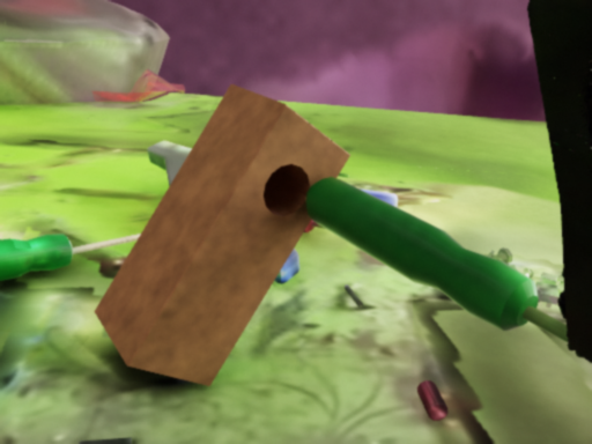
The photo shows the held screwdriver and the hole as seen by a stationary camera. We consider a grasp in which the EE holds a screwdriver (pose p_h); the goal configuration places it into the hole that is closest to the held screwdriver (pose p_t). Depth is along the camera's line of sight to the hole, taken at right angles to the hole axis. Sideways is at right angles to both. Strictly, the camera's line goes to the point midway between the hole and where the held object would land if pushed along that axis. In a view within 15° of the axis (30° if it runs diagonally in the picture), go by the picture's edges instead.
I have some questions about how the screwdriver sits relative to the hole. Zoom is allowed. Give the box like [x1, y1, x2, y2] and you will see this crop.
[170, 100, 430, 360]
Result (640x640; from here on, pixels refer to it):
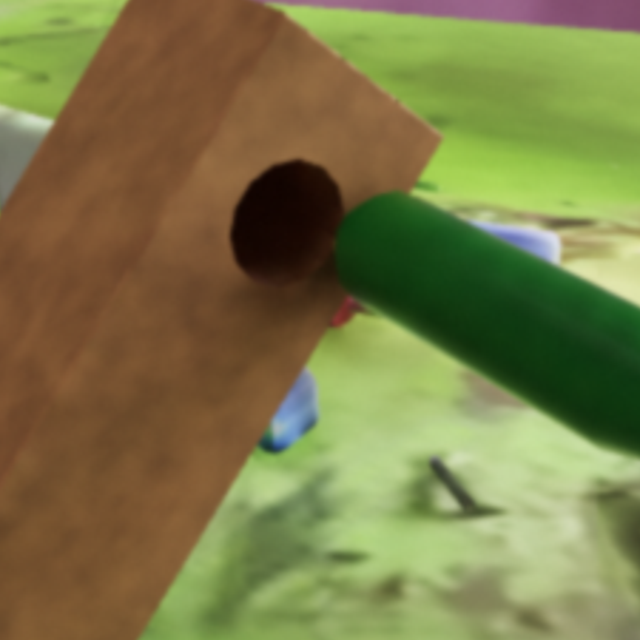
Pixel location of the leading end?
(362, 235)
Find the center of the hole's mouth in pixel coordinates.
(288, 224)
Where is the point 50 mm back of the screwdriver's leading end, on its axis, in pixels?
(620, 376)
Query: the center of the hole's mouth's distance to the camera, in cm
19.2 cm
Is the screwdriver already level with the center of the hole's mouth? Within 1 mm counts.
yes
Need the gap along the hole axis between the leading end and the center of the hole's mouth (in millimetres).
1 mm
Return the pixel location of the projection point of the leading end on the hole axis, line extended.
(290, 225)
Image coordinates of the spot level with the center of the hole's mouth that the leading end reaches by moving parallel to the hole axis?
(359, 234)
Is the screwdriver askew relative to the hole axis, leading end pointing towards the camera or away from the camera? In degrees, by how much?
towards, 1.3°
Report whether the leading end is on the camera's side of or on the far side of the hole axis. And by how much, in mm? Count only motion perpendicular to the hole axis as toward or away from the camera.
far side, 12 mm
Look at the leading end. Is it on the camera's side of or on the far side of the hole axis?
far side
